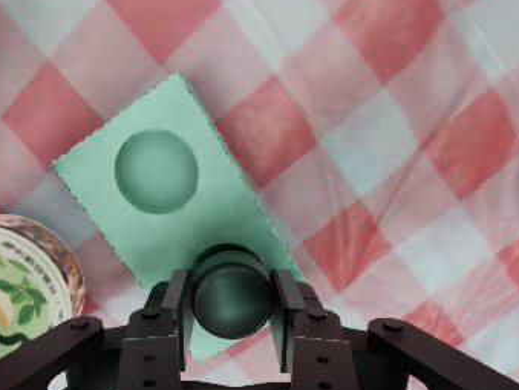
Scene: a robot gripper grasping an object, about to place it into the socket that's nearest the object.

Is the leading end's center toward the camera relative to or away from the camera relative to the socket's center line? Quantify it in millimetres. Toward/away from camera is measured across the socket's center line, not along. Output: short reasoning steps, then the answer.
Leading end at [231, 287], socket at [227, 280]
Gap along the axis ≈ 3.0 mm
Pushed straight in, it lands at [231, 284]
Its miss has a component of 4.4 px away from the camera
Scale that way ≈ 2.33 px/mm
Offset = 4.4 / 2.33 = 1.9 mm
Answer: Away, 1.9 mm
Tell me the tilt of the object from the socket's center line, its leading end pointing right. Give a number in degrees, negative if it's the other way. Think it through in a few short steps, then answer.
Leading end at [231, 287]
10 mm back along its center line: [232, 296]
If it were straight, that would be at [231, 298]
The difference has a component of 0.0 px right
At about 2.73 px/mm, that's 0.0 / 2.73 = 0.0 mm
Its tail end leans asin(0.0 / 10) = 0° that way
Answer: 0
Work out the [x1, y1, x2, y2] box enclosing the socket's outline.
[188, 243, 266, 314]
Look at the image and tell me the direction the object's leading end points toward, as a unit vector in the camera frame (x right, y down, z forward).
[0.05, -0.30, 0.95]
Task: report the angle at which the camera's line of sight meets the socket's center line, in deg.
23°
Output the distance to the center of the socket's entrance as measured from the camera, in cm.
16.7 cm
